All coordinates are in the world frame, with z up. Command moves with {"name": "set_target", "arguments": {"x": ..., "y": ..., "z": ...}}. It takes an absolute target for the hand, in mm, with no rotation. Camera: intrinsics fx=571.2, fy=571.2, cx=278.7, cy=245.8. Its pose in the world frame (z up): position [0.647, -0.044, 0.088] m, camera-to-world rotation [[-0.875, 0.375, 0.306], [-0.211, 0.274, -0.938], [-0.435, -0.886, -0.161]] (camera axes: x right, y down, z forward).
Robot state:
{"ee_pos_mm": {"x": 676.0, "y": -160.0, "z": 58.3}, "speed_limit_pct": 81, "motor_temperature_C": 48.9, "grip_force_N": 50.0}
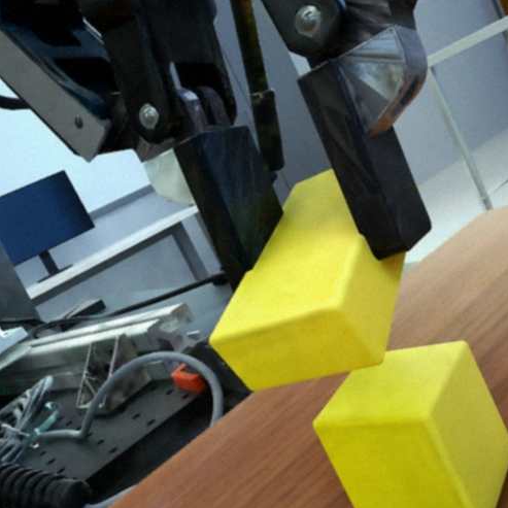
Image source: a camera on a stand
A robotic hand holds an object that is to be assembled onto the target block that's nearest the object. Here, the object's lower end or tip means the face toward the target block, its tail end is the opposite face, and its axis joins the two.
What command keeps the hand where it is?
{"name": "set_target", "arguments": {"x": 676.0, "y": -160.0, "z": 58.3}}
